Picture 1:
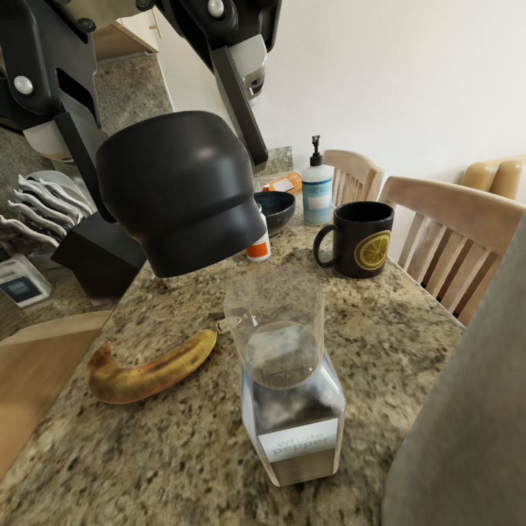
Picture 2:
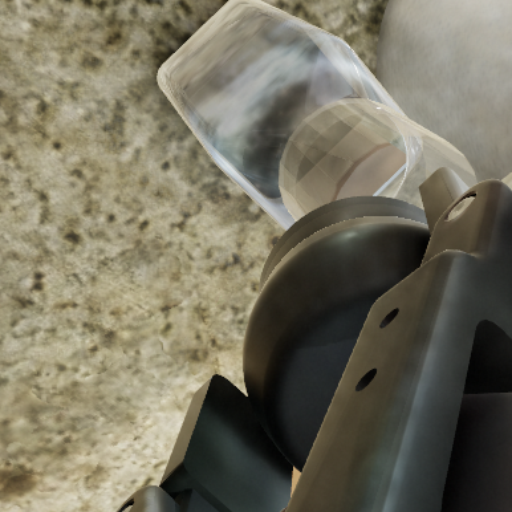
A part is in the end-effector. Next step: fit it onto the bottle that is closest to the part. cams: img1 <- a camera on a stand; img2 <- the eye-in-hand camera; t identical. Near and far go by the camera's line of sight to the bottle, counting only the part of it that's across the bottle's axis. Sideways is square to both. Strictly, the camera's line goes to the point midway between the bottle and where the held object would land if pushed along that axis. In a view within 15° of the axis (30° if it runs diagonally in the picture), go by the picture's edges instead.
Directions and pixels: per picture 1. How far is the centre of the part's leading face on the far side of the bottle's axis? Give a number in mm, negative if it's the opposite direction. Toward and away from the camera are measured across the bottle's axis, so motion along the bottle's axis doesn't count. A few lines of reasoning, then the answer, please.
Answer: Picture 1: leading end at x=212, y=248, bottle at x=271, y=292
Picture 2: leading end at x=365, y=297, bottle at x=408, y=220
Let g be the gap along the axis, d the offset away from picture 1's camera, and s the offset to the right in picture 1
s ≈ -19.6 mm
In picture 1 it looks 21.9 mm out along the axis: 0.74 g + 0.66 d + 0.09 s = 21.9
In picture 2 it looks 3.9 mm out along the axis: 0.57 g - 0.82 d + 0.02 s = 3.9
Solving: g = 22.6 mm, d = 10.5 mm
Answer: +10.5
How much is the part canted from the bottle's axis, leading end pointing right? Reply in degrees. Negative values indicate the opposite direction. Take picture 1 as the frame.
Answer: +8
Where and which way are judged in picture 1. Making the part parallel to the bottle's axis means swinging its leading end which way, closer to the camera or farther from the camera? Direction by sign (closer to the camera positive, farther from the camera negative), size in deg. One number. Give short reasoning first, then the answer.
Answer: If it were straight, the part would be seen about 63° from end-on
It's seen about 79° from end-on
Its tail end leans 79 - 63 = 16° farther from the camera, so its leading end points closer to the camera
Answer: -16
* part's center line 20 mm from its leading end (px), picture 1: x=191, y=201
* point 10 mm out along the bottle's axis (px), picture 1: x=268, y=275
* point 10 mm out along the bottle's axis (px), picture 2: x=426, y=235
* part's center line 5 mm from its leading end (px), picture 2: x=368, y=306
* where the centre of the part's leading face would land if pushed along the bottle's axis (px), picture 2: x=330, y=256
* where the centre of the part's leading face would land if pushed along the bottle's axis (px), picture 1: x=226, y=289
